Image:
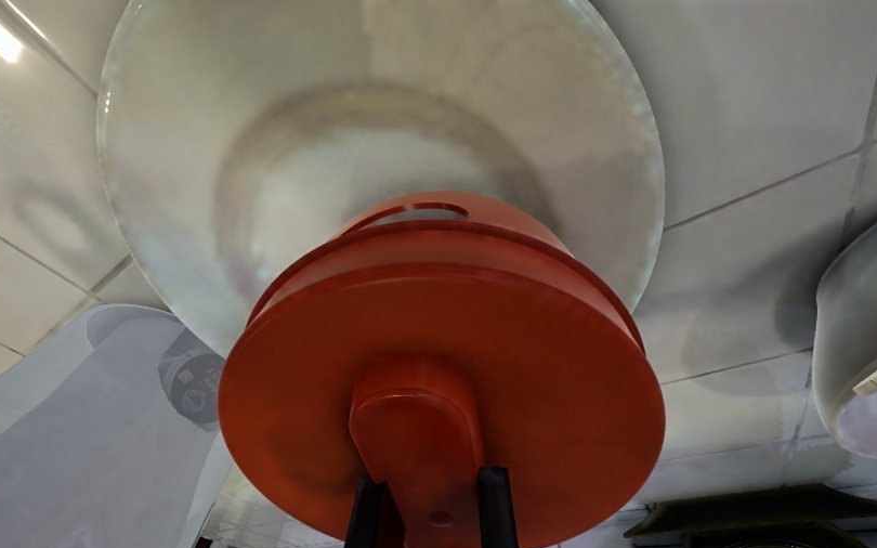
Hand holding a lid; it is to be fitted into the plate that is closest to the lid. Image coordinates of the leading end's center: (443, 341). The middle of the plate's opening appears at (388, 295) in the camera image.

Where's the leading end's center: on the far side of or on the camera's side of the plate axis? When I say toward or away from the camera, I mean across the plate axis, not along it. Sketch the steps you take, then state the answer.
Leading end at (443, 341), plate at (388, 295)
Gap along the axis ≈ 13.9 mm
Pushed straight in, it lands at (444, 320)
Its miss has a component of 14.3 px away from the camera
Scale that way ≈ 1.74 px/mm
Offset = 14.3 / 1.74 = 8.2 mm
So: Far side
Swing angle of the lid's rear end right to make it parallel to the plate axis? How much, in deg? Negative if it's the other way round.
1
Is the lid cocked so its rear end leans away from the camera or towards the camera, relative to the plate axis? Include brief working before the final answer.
Leading end at (443, 341)
50 mm back along its center line: (436, 435)
If it were straight, that would be at (434, 452)
The difference has a component of 14.5 px towards the camera
At about 1.58 px/mm, that's 14.5 / 1.58 = 9.2 mm
Its rear end leans asin(9.2 / 50) = 11° that way, so its leading end points away from the camera
So: Towards
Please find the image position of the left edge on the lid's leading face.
(303, 316)
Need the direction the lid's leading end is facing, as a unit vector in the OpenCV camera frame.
[0.05, -0.58, 0.81]
